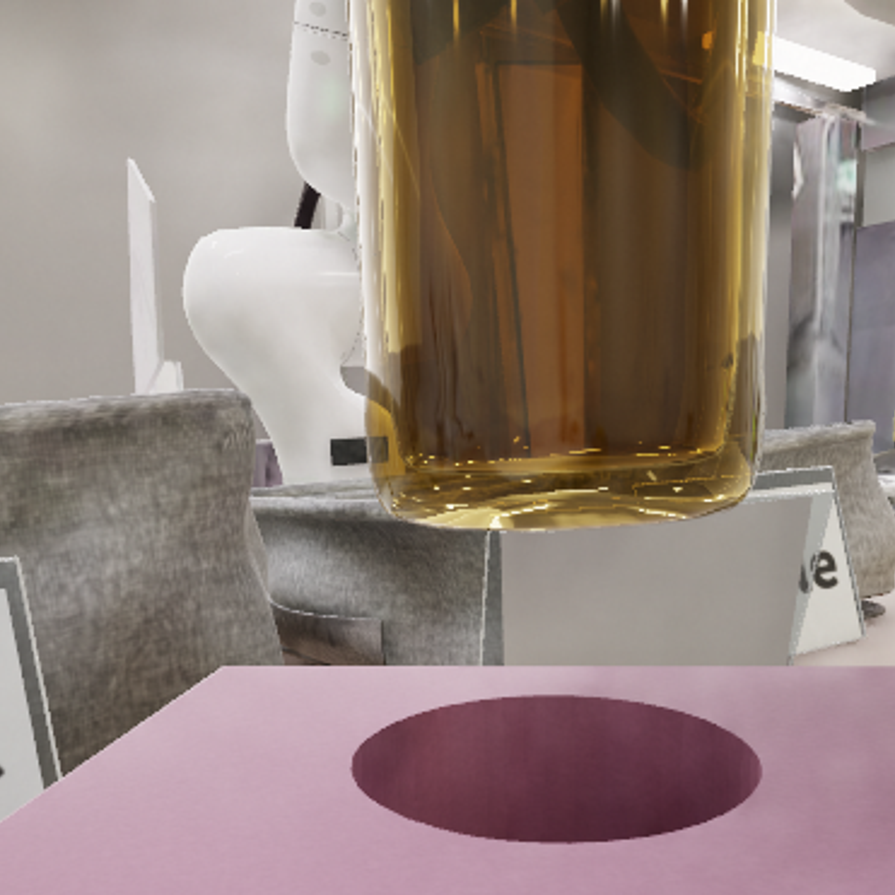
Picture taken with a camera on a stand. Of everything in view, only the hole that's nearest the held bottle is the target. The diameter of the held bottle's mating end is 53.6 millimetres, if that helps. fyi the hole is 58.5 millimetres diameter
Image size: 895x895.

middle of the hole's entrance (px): (549, 753)
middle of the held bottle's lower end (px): (559, 515)
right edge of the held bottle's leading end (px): (738, 509)
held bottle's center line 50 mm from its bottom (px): (555, 129)
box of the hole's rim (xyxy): [350, 695, 761, 843]
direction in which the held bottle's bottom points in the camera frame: [0.04, 0.98, 0.20]
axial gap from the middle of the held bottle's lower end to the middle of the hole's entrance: 34.9 mm
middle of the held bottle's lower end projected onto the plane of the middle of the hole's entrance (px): (562, 749)
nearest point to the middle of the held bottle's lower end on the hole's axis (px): (545, 516)
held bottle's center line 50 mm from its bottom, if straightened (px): (553, 128)
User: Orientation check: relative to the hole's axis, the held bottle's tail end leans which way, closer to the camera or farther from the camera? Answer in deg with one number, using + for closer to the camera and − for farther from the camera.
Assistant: 0
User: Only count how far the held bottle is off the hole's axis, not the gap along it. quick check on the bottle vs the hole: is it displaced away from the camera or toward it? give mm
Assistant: away from the camera, 1.7 mm
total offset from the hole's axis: 2.5 mm
